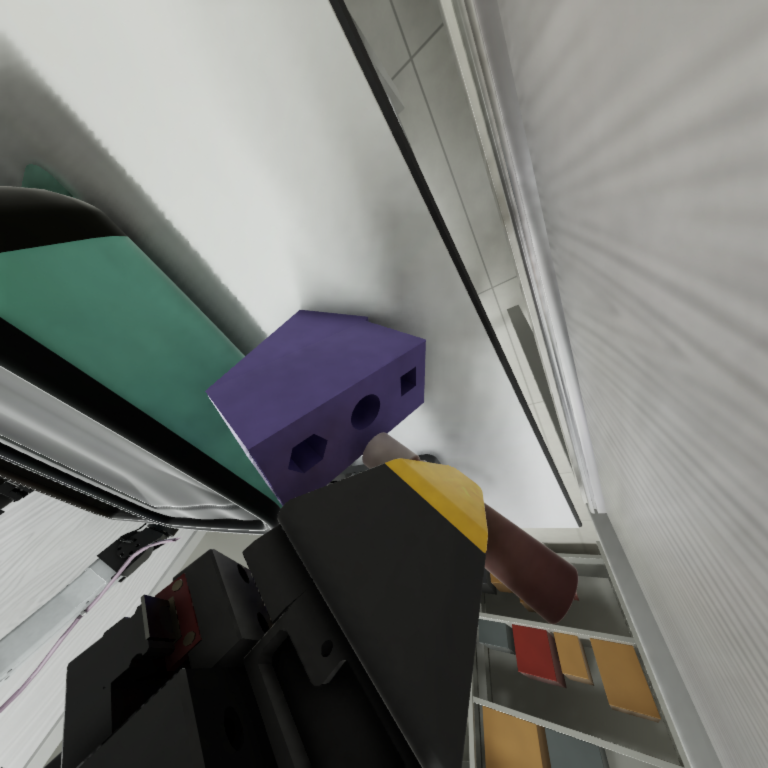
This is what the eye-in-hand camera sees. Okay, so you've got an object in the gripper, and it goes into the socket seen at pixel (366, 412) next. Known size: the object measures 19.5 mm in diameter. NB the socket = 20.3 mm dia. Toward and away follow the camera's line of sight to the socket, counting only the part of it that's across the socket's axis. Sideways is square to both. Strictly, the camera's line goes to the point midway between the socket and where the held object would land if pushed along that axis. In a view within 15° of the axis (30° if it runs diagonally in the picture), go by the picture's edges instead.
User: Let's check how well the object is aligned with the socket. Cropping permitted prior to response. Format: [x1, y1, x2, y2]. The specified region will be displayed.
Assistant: [310, 380, 450, 520]
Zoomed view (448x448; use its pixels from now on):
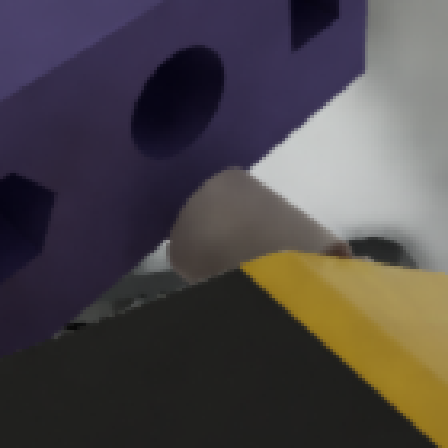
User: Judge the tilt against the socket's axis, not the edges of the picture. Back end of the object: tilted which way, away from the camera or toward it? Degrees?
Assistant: Away from the camera, 4°
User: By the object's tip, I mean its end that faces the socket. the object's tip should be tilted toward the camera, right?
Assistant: no
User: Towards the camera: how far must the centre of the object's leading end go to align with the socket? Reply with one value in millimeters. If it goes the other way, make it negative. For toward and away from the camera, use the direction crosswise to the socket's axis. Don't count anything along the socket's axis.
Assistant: 12.0
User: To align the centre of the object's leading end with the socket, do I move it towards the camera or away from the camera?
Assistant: towards
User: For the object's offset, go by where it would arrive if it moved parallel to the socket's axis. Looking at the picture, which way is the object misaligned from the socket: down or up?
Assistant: Down
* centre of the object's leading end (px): (207, 217)
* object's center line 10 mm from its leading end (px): (252, 252)
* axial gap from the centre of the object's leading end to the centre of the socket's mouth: 9.0 mm
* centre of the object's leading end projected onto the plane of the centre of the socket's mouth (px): (170, 189)
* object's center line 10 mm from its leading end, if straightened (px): (251, 250)
